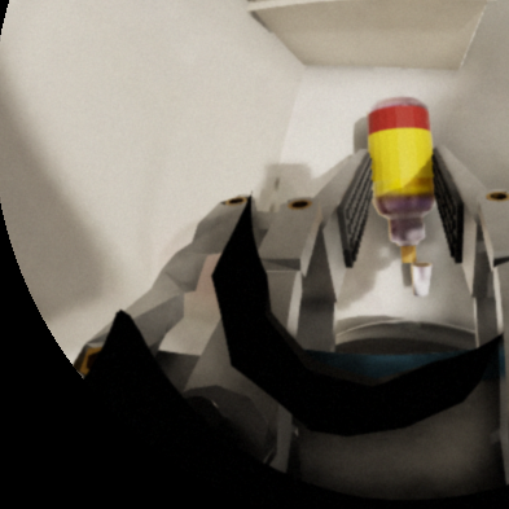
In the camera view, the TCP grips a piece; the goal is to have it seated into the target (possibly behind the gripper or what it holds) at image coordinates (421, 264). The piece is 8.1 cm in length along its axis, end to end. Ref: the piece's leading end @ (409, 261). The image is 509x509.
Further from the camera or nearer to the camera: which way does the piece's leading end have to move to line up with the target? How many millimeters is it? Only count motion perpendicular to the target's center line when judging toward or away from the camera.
Unclear from this view: probably between 0.0 mm and 12.0 mm further. A closer look or another angle would help.
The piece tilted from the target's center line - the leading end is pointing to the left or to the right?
Right
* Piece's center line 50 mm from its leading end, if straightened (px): (410, 162)
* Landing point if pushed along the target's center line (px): (409, 266)
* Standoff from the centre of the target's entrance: 2.5 mm
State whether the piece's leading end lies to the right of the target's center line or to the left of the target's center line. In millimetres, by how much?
Left, 5.9 mm
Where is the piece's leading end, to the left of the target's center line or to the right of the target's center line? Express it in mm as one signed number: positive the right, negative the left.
-5.9
